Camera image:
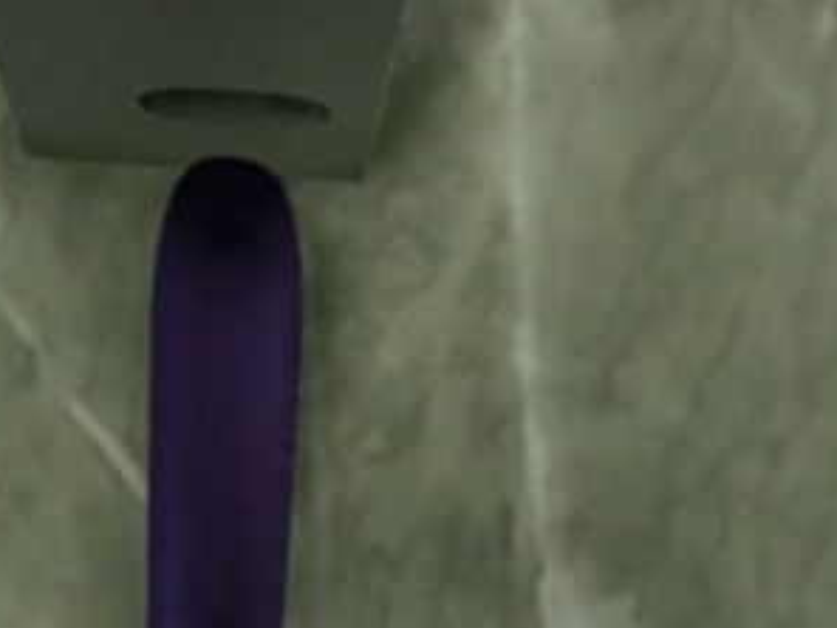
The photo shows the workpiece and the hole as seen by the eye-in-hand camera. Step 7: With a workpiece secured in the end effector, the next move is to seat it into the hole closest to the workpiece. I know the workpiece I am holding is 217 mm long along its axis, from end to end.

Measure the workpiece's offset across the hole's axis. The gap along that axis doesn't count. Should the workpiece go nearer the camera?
No
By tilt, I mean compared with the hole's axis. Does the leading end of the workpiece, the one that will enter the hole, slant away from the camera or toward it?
away
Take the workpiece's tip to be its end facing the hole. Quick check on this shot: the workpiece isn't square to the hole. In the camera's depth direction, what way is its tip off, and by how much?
Away from the camera, 8°
